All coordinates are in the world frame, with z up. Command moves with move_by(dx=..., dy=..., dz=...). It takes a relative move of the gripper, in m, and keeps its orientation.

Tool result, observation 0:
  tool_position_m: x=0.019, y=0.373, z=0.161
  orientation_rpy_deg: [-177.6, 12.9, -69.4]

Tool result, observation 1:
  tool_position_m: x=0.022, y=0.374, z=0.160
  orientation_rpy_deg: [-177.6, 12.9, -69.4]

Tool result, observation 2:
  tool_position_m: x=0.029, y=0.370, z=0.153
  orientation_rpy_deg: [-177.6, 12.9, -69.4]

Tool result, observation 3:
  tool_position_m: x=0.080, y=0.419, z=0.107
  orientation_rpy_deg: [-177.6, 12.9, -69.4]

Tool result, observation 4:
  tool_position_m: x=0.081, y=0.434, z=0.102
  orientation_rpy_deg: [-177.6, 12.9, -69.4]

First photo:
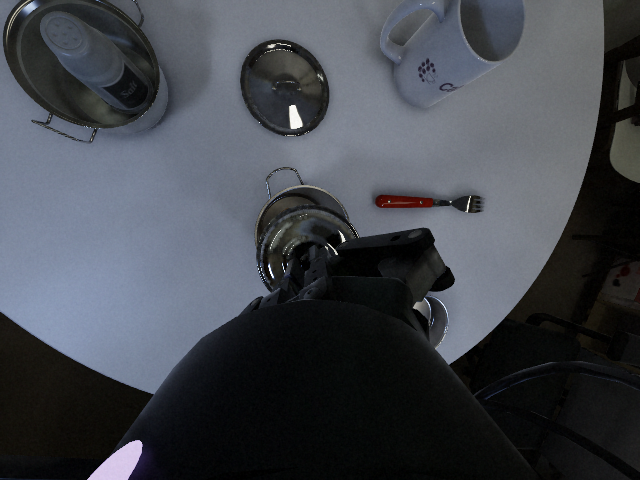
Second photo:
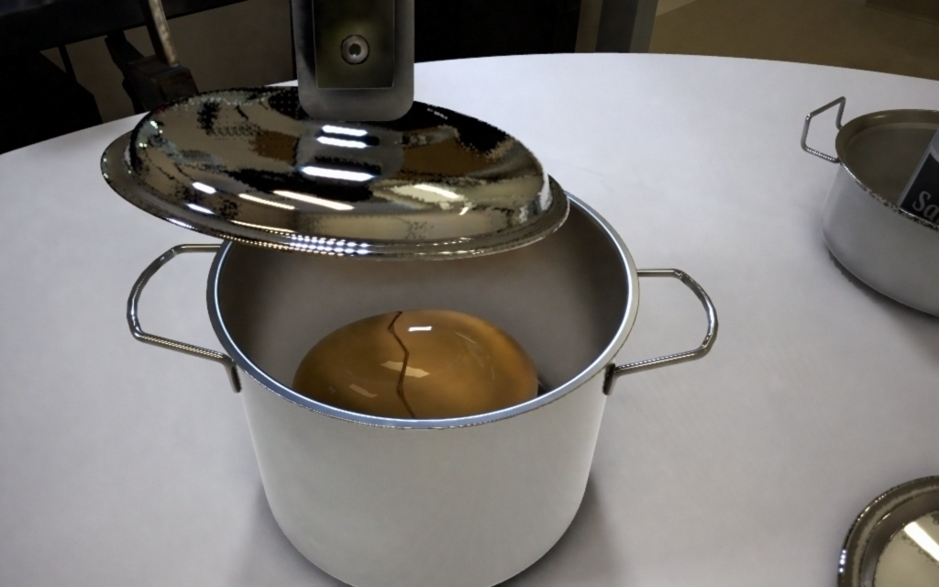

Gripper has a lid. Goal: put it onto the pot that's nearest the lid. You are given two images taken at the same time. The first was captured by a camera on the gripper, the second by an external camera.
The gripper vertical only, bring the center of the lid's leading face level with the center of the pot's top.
move_by(dx=0.000, dy=0.000, dz=-0.019)
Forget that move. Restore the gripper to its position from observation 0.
move_by(dx=-0.062, dy=-0.061, dz=0.059)
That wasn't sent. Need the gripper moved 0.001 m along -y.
move_by(dx=0.000, dy=-0.001, dz=0.000)
